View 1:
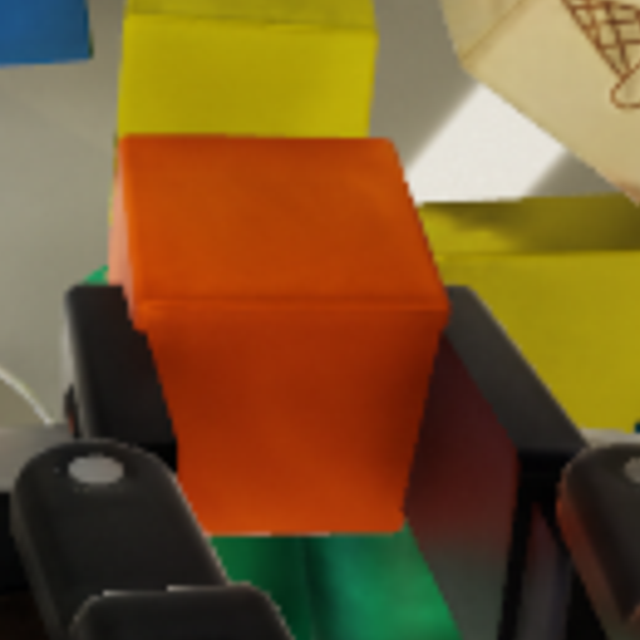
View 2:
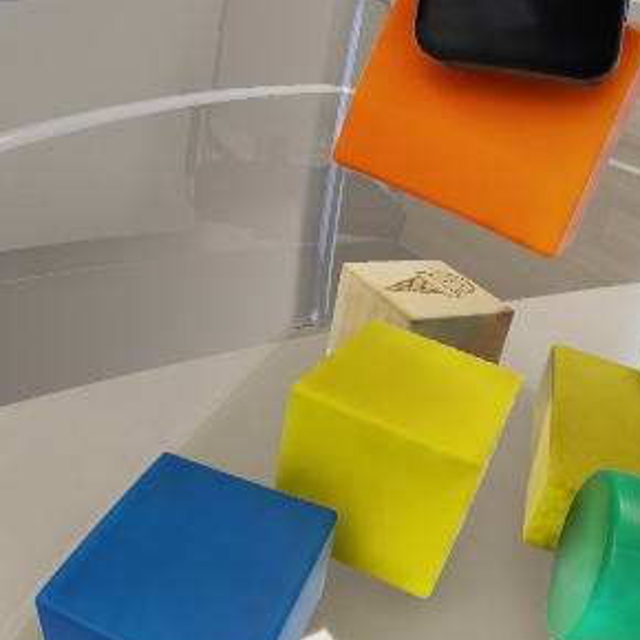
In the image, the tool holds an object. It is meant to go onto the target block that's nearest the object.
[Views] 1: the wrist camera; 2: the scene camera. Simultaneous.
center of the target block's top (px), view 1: (240, 136)
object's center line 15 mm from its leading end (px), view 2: (507, 111)

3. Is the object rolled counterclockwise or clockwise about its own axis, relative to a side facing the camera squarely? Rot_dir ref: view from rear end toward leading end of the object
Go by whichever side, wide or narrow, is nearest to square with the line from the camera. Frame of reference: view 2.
clockwise
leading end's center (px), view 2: (463, 208)
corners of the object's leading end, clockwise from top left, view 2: (326, 160), (402, 173), (568, 250), (551, 262)
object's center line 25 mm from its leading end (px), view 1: (281, 404)
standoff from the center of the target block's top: 28 mm
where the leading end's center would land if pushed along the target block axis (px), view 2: (419, 376)
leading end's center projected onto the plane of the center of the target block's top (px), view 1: (240, 135)
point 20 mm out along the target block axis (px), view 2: (450, 258)

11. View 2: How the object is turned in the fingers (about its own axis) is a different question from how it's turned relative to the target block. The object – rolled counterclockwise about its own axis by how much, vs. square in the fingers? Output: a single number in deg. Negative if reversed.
0

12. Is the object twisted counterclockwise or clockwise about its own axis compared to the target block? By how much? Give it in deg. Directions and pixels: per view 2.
clockwise, 1°
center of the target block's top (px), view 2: (419, 376)
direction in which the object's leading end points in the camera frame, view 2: [-0.40, 0.83, 0.40]

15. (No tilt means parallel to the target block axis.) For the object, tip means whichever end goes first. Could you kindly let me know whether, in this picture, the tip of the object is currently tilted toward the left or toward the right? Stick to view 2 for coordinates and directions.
The tip is tilted toward the left.

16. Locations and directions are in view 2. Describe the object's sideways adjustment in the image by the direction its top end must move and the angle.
Left, 9°
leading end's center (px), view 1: (240, 247)
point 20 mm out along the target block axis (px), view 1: (241, 213)

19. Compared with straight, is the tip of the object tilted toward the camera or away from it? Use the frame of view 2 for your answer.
The tip is tilted 7° toward the camera.

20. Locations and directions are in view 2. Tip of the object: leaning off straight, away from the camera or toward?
Toward
